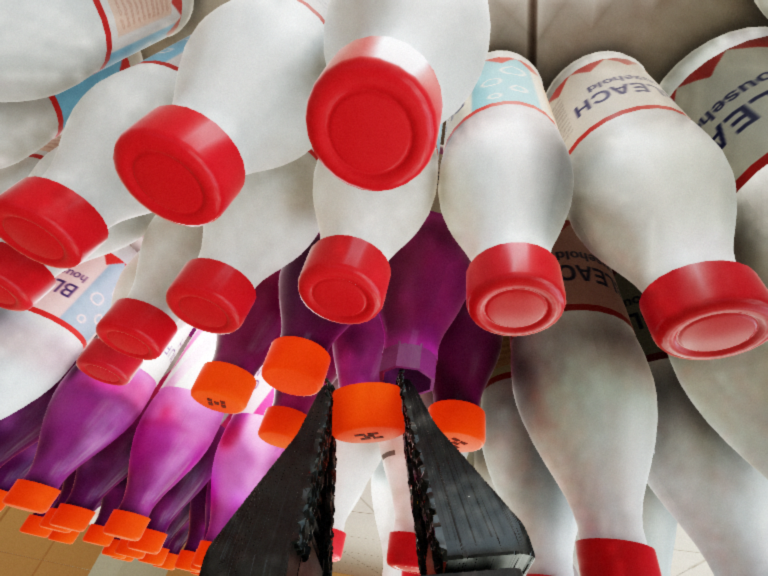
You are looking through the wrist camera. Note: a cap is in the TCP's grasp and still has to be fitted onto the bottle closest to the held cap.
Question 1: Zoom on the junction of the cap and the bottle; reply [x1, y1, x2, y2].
[270, 290, 480, 500]
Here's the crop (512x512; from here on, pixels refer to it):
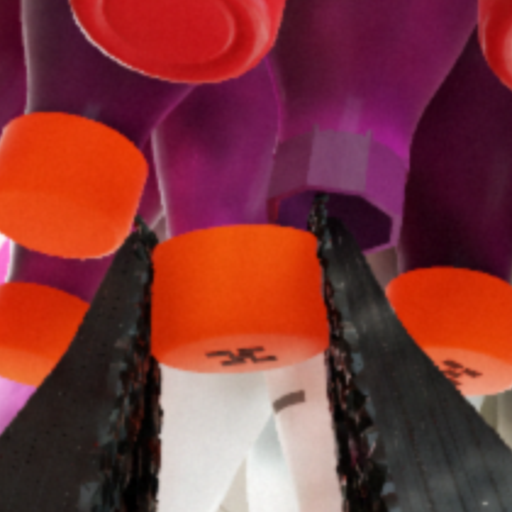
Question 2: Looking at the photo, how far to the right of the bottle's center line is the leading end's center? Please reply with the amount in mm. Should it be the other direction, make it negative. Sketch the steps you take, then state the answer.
Leading end at (237, 256), bottle at (332, 222)
Gap along the axis ≈ 8.8 mm
Pushed straight on, it lands at (246, 210)
Its miss has a component of 87.2 px to the left
Scale that way ≈ 5.76 px/mm
Offset = 87.2 / 5.76 = 15.1 mm
Answer: -15.1
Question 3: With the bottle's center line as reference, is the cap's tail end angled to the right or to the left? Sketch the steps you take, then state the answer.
Leading end at (237, 256)
10 mm back along its center line: (240, 317)
If it were straight, that would be at (225, 313)
The difference has a component of 14.5 px to the right
At about 6.18 px/mm, that's 14.5 / 6.18 = 2.3 mm
Its tail end leans asin(2.3 / 10) = 13° that way, so its leading end points to the left
Answer: right
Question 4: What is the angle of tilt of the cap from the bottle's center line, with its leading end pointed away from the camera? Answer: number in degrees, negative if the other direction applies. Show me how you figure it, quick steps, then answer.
If it were straight, the cap would be seen about 64° from end-on
It's seen about 72° from end-on
Its tail end leans 72 - 64 = 8° further from the camera, so its leading end points nearer to the camera
Answer: -8
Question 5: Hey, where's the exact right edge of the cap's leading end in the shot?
(326, 251)
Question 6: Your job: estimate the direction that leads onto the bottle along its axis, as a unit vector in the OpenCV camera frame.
[0.16, -0.73, 0.67]
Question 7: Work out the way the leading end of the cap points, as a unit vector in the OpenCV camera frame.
[-0.07, -0.83, 0.56]
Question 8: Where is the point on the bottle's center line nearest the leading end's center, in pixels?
(326, 270)
